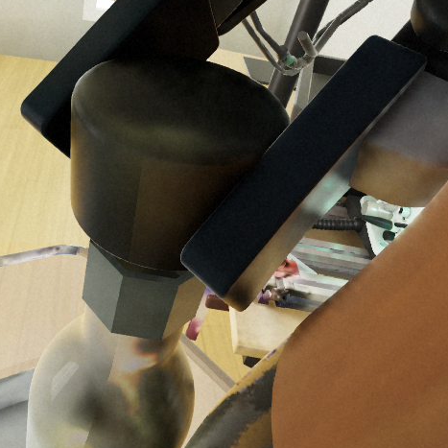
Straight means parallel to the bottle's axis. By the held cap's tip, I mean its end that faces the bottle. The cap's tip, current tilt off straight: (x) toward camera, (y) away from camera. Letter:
y
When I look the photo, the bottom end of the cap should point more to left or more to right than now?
left
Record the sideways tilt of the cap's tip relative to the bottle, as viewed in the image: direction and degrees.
Right, 2°
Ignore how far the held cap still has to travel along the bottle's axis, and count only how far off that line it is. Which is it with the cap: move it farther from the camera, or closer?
Move it farther from the camera, 5.0 mm.
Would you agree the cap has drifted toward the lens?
Yes
